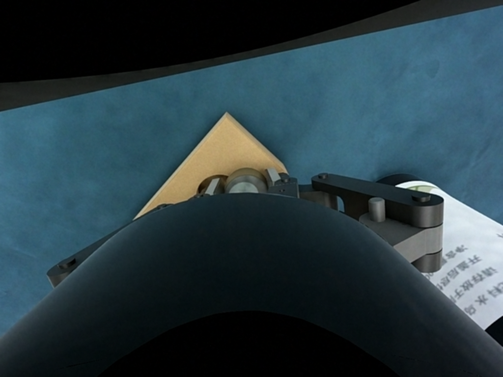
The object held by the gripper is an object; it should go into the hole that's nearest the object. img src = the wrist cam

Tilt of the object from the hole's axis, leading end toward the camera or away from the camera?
Away

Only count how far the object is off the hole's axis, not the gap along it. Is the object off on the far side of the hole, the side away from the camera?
No

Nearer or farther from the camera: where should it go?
farther

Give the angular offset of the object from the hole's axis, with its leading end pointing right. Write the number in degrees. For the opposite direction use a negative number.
2
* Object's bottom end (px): (246, 188)
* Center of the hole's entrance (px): (220, 196)
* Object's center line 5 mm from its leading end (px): (246, 191)
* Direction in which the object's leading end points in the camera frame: [-0.03, -0.30, 0.95]
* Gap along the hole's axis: 5.0 mm
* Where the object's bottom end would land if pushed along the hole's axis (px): (246, 185)
